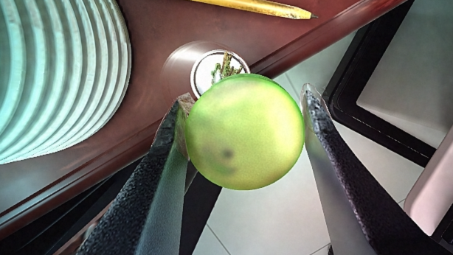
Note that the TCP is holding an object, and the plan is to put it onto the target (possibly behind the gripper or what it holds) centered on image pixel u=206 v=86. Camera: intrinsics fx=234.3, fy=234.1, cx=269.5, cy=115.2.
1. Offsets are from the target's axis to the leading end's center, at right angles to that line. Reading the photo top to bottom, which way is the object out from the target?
Toward the bottom
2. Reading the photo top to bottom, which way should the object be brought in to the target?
Toward the top
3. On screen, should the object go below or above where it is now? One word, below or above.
above
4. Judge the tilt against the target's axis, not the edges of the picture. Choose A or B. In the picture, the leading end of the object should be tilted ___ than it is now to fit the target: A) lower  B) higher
A
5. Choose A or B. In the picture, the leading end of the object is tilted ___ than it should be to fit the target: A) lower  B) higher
B
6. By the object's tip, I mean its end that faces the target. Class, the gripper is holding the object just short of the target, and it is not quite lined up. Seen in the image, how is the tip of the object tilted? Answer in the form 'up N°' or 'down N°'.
up 4°
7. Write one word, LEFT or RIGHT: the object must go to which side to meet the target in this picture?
LEFT
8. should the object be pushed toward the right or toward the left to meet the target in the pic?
toward the left
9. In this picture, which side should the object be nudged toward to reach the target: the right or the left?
It should be nudged toward the left.
